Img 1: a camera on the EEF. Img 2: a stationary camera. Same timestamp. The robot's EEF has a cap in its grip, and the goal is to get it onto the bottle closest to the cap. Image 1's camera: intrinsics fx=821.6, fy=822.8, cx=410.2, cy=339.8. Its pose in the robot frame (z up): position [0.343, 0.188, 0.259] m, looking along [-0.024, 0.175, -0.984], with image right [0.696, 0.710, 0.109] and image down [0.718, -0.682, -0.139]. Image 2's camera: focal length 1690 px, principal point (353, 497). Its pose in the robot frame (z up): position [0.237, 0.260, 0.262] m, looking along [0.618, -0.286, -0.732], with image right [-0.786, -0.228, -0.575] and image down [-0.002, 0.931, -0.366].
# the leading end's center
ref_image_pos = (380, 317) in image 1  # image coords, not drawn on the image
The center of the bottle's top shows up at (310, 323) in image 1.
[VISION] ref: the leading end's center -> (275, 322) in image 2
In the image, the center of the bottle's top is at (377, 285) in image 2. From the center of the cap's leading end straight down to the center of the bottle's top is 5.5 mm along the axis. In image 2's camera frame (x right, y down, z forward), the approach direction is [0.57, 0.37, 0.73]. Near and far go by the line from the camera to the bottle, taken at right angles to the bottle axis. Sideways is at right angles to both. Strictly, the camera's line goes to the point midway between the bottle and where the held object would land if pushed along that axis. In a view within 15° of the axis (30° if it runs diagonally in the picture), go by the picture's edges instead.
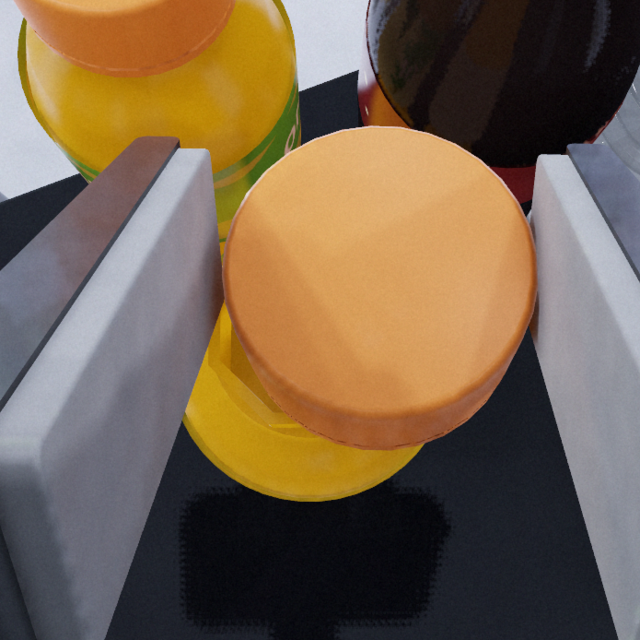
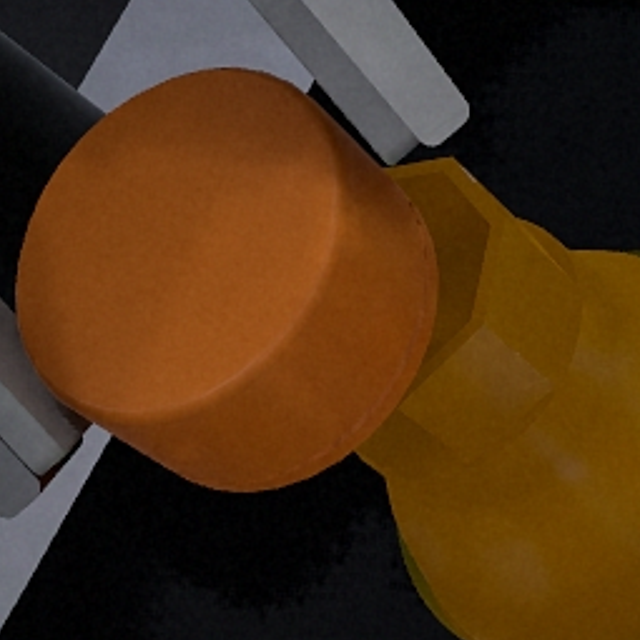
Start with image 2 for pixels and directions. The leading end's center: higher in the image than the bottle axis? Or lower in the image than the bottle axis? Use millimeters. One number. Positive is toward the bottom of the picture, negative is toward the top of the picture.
8.2

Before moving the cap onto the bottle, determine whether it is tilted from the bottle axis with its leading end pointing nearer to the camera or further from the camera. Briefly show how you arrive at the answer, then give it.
Leading end at (275, 322)
10 mm back along its center line: (216, 275)
If it were straight, that would be at (203, 270)
The difference has a component of 12.4 px nearer to the camera
At about 7.48 px/mm, that's 12.4 / 7.48 = 1.7 mm
Its tail end leans asin(1.7 / 10) = 10° that way, so its leading end points further from the camera
Final answer: Further

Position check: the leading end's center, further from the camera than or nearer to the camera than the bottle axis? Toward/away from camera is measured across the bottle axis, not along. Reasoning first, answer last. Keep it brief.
Leading end at (275, 322), bottle at (377, 285)
Gap along the axis ≈ 5.5 mm
Pushed straight on, it lands at (312, 348)
Its miss has a component of 13.9 px further from the camera
Scale that way ≈ 7.53 px/mm
Offset = 13.9 / 7.53 = 1.8 mm
Final answer: Further
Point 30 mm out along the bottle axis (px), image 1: (307, 270)
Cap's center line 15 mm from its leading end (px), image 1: (381, 271)
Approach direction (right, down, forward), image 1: [-0.11, 0.14, 0.98]
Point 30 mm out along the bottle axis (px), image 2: (159, 108)
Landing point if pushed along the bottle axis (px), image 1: (377, 324)
